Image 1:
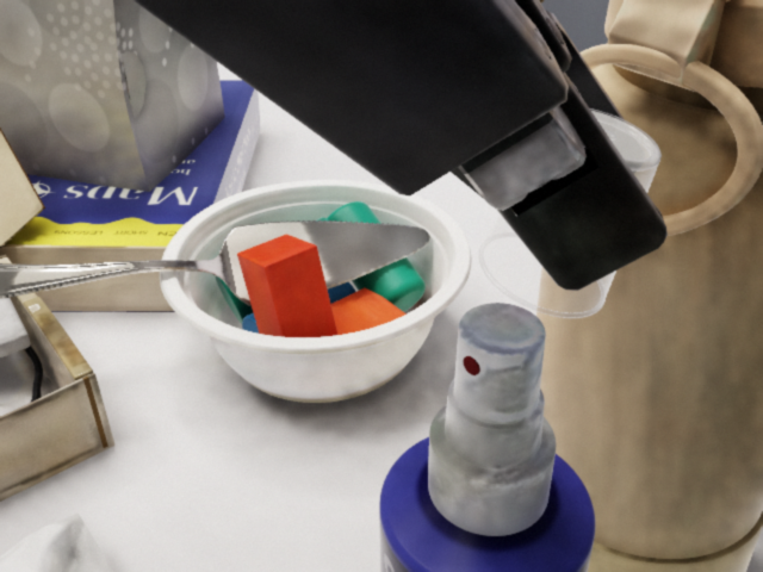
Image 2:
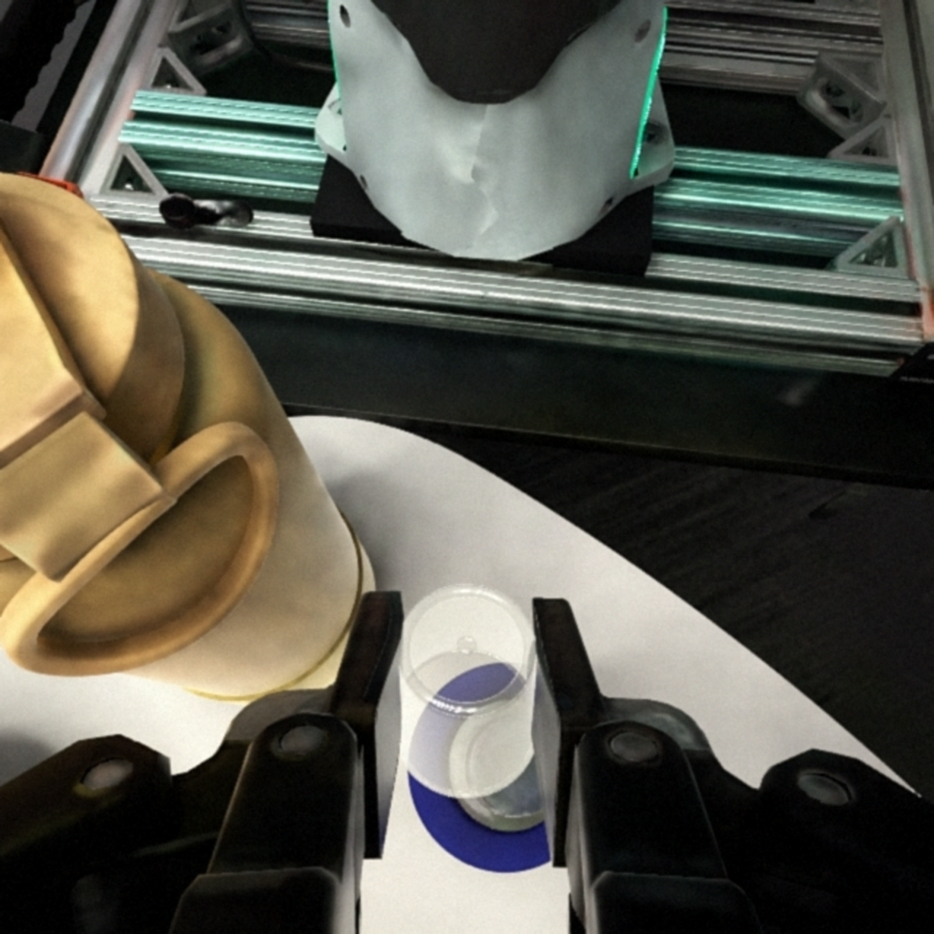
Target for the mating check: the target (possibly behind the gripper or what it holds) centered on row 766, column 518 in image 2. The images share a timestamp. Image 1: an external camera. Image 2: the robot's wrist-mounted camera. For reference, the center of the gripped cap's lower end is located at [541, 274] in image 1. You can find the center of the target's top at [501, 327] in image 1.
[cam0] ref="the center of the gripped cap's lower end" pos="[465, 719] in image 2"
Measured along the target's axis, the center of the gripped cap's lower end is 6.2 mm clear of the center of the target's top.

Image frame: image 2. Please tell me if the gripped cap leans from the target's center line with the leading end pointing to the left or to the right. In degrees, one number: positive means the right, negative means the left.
-0.5
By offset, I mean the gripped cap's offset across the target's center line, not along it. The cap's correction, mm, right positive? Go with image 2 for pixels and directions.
9.9 mm
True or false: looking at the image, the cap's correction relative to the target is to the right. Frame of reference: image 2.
True
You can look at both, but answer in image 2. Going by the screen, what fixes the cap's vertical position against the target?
Bring it lower
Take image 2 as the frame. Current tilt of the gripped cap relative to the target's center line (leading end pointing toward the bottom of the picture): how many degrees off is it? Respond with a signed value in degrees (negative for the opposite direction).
16.0
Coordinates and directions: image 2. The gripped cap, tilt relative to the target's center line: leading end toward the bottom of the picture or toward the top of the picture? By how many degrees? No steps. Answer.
Down, 16.0°
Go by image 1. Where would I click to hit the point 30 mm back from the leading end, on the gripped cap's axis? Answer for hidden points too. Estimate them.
[601, 148]
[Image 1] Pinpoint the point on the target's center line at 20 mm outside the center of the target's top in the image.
[509, 242]
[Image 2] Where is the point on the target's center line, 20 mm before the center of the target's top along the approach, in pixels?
[526, 768]
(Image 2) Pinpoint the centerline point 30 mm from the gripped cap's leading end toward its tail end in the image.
[466, 652]
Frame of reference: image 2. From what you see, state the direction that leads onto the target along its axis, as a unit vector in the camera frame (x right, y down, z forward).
[0.00, 0.38, 0.93]
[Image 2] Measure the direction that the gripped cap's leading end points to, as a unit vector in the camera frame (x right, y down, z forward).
[-0.01, 0.62, 0.79]
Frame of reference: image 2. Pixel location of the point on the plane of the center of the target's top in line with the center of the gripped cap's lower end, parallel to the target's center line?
[466, 720]
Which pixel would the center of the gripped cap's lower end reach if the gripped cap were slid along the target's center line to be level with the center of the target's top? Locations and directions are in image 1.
[538, 299]
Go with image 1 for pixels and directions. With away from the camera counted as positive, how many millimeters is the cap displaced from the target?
10.9 mm
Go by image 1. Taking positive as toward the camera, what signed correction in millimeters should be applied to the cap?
+10.9 mm
